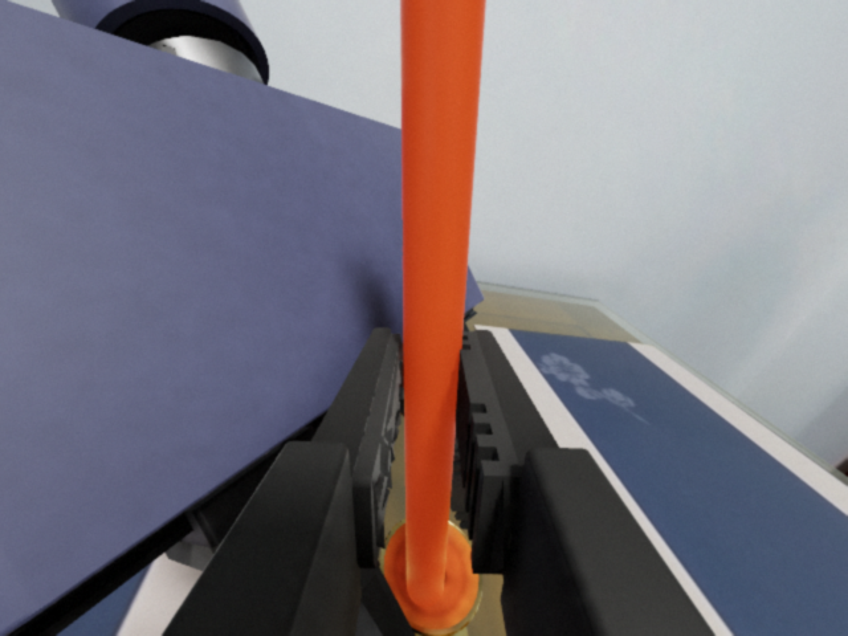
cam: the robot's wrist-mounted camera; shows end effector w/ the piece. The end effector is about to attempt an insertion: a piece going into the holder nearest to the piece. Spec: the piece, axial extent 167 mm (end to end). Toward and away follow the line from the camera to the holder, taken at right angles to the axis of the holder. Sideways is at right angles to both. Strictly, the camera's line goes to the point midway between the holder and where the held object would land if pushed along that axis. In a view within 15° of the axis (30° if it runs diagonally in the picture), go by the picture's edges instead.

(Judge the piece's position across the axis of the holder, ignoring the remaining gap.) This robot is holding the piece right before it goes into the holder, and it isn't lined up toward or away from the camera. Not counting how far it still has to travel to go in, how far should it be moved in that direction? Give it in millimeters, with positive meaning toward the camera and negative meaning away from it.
-6.7 mm
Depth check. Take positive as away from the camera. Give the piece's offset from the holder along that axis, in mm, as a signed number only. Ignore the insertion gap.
-6.7
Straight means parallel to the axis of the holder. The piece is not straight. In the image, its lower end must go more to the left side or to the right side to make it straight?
left
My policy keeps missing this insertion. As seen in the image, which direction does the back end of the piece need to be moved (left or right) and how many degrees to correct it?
Right, 11 degrees
